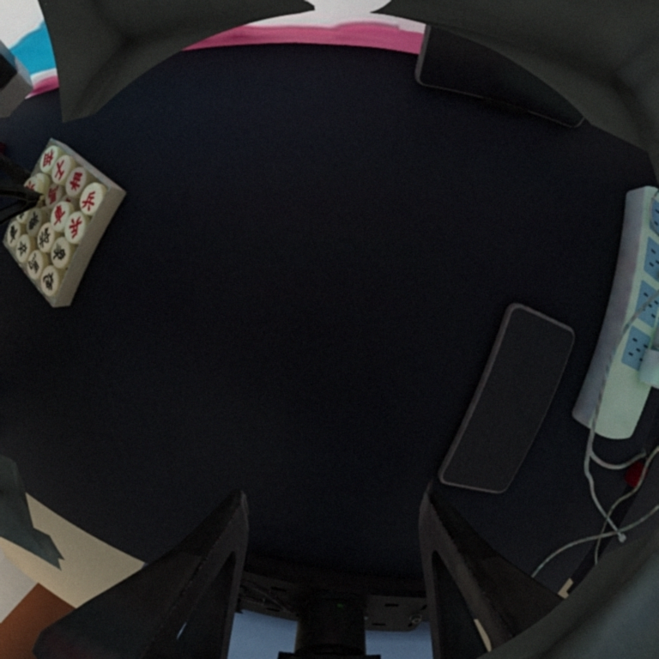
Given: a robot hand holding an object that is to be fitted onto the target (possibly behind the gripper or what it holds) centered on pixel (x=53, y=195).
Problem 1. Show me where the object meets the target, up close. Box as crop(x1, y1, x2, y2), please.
crop(10, 150, 110, 250)
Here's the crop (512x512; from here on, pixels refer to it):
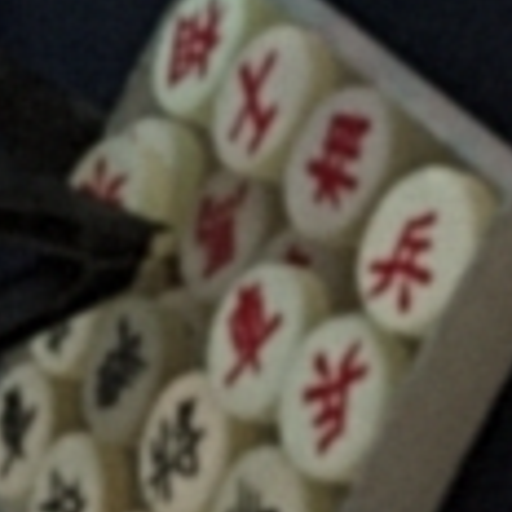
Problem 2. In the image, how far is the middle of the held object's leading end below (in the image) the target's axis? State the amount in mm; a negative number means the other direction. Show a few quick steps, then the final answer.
Leading end at (130, 220), target at (219, 230)
Gap along the axis ≈ 20.8 mm
Pushed straight on, it lands at (211, 240)
Its miss has a component of 11.5 px down in the image
Scale that way ≈ 5.61 px/mm
Offset = 11.5 / 5.61 = 2.0 mm
So: 2.0
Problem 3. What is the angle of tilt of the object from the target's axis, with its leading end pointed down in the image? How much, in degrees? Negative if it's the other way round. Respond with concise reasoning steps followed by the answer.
Leading end at (130, 220)
10 mm back along its center line: (90, 210)
If it were straight, that would be at (89, 210)
The difference has a component of 0.3 px down in the image
At about 6.05 px/mm, that's 0.3 / 6.05 = 0.0 mm
Its tail end leans asin(0.0 / 10) = 0° that way
So: 0
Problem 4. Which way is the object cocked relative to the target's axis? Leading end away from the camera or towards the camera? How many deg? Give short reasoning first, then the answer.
Leading end at (130, 220)
10 mm back along its center line: (90, 210)
If it were straight, that would be at (89, 210)
The difference has a component of 0.5 px towards the camera
At about 2.83 px/mm, that's 0.5 / 2.83 = 0.2 mm
Its tail end leans asin(0.2 / 10) = 1° that way, so its leading end points away from the camera
So: away, 1 degree
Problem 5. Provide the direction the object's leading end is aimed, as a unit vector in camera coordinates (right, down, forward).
[0.02, -0.14, 0.99]
